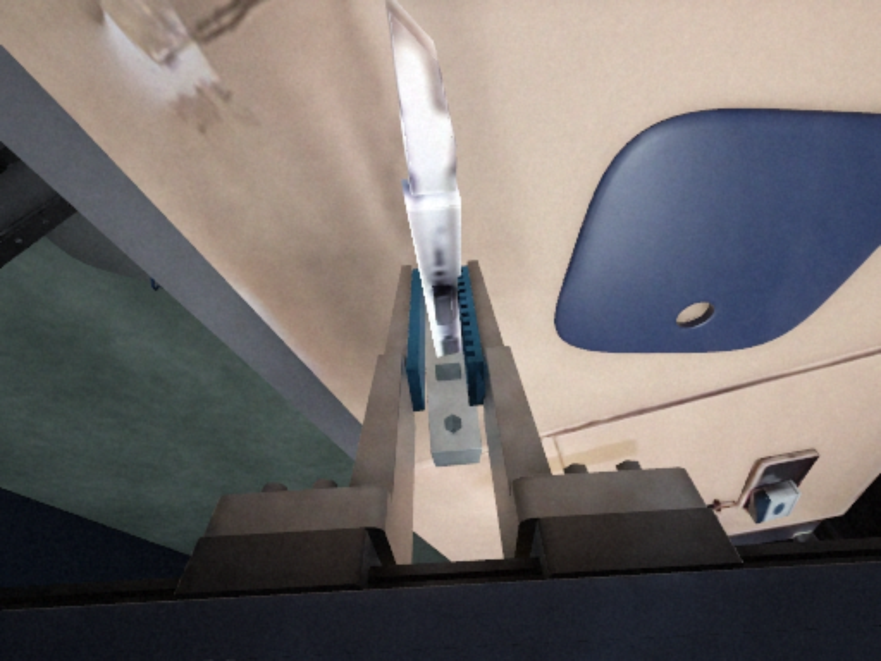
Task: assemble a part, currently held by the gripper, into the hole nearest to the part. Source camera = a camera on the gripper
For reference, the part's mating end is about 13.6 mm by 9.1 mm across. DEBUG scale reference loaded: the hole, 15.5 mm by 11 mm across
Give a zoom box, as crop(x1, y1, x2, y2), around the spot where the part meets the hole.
crop(400, 220, 580, 400)
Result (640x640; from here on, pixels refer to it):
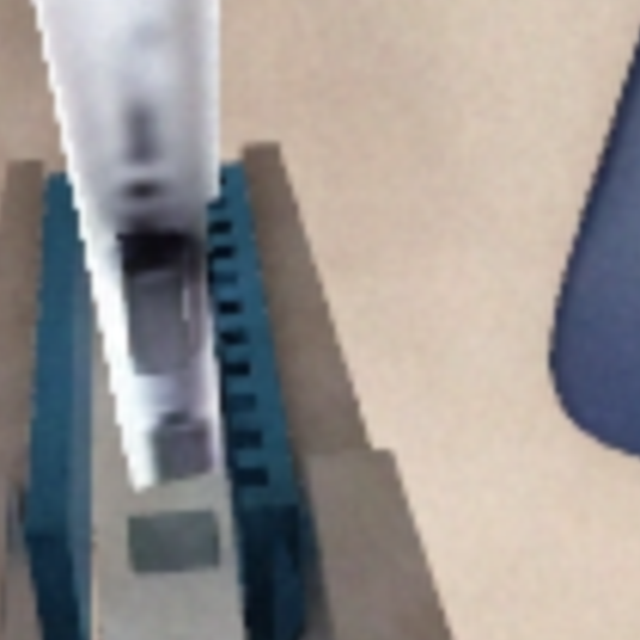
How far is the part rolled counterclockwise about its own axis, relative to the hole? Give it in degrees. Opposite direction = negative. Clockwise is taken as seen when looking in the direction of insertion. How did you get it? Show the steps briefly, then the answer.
Across its leading end, its midline runs from (128, 463) to (215, 446)
Matched to the hole, that would run from (128, 459) to (215, 451)
So it's rolled about 6° counterclockwise
Final answer: 6
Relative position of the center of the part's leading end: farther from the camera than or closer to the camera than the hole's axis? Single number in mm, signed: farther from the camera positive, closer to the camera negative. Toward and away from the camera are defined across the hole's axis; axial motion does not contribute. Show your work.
Leading end at (171, 455), hole at (173, 541)
Gap along the axis ≈ 31.2 mm
Pushed straight in, it lands at (177, 537)
Its miss has a component of 4.0 px farther from the camera
Scale that way ≈ 5.44 px/mm
Offset = 4.0 / 5.44 = 0.7 mm
Final answer: 0.7
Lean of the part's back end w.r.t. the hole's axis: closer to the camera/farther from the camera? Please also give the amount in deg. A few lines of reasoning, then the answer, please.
If it were straight, the part would be seen about 27° from end-on
It's seen about 17° from end-on
Its back end leans 27 - 17 = 10° closer to the camera, so its leading end points farther from the camera
Final answer: 10 degrees closer
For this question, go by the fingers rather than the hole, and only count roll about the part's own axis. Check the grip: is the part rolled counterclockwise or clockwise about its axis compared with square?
Counterclockwise
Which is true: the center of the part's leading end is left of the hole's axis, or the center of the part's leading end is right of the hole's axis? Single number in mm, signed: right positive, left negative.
0.7
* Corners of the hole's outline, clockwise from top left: (126, 515), (215, 507), (222, 567), (131, 575)
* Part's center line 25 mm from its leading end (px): (167, 399)
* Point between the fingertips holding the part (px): (149, 233)
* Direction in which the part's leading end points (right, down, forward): [0.04, 0.34, 0.94]
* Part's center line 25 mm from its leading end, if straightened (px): (166, 372)
